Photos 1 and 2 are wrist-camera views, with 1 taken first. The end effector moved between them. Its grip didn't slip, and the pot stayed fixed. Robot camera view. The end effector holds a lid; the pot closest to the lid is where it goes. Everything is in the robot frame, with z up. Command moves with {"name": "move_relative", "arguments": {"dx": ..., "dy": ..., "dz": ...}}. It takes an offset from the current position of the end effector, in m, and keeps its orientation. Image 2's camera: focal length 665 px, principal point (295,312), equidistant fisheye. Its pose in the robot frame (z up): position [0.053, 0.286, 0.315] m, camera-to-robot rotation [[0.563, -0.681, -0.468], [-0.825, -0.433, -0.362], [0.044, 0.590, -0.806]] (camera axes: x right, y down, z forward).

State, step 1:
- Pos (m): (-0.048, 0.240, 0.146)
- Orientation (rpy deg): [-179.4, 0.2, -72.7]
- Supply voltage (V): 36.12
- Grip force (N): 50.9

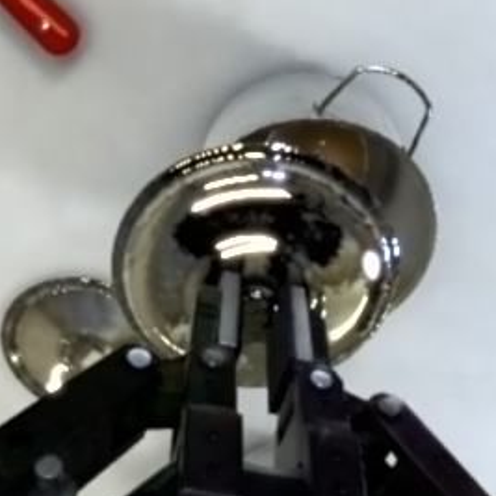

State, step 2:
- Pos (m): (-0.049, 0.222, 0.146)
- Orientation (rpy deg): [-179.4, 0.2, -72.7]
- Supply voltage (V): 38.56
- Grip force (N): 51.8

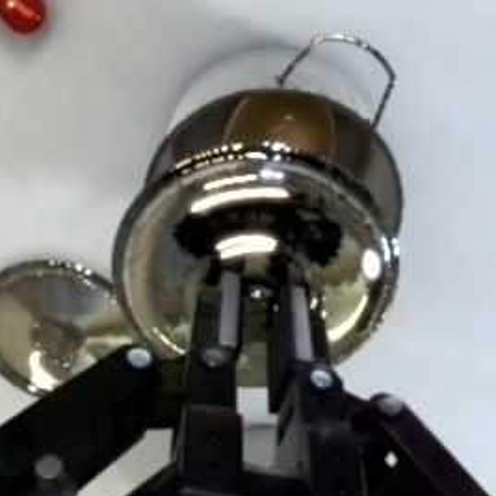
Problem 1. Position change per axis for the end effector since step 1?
(-0.001, -0.018, 0.000)

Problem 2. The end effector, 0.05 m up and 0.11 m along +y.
{"name": "move_relative", "arguments": {"dx": 0.000, "dy": 0.110, "dz": 0.050}}
